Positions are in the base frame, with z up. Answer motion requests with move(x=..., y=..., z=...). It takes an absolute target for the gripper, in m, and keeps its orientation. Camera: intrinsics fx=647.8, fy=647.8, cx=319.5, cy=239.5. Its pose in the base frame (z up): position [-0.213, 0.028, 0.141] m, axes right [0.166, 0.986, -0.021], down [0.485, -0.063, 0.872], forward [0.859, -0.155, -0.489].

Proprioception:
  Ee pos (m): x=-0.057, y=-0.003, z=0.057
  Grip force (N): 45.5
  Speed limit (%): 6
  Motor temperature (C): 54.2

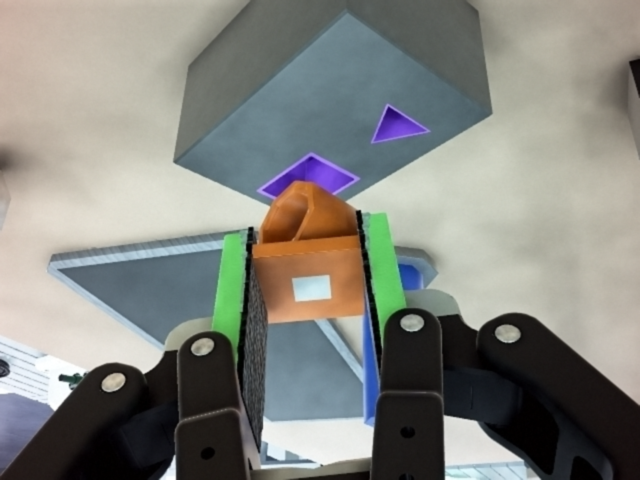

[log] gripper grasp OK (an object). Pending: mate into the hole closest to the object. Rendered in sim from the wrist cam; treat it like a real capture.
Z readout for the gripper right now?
0.057 m

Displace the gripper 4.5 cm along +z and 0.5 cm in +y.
move(x=-0.057, y=0.002, z=0.102)
